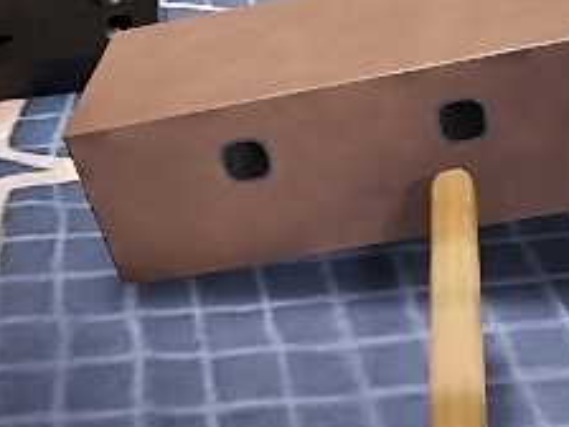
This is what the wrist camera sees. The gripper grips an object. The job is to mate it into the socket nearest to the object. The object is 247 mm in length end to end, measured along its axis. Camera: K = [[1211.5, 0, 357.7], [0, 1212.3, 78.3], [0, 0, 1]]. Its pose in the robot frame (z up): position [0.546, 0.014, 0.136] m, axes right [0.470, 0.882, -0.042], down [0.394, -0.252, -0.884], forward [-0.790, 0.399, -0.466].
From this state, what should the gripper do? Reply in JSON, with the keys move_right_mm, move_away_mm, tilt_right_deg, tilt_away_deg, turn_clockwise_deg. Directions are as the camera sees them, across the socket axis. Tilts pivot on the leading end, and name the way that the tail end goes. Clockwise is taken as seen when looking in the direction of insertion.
{"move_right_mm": 2.0, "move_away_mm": -2.6, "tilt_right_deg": 0, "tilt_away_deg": 1, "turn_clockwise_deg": 0}
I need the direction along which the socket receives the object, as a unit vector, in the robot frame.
[-0.86, 0.51, 0.00]
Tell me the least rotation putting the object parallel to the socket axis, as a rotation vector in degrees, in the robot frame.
[1, 1, 0]
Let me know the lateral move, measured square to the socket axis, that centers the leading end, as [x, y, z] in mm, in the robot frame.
[1.0, 1.7, 2.7]
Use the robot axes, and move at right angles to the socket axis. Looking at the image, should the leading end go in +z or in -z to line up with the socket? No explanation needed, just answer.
+z
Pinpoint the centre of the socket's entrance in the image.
(462, 120)
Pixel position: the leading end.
(453, 182)
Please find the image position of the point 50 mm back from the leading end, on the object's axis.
(457, 386)
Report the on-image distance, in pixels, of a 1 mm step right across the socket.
5.7
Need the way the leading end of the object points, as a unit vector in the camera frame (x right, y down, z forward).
[0.06, -0.45, 0.89]
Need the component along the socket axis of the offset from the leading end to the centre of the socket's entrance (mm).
15.7 mm
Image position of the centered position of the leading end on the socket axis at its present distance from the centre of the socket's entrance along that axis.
(465, 168)
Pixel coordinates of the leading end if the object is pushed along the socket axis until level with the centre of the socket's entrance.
(451, 134)
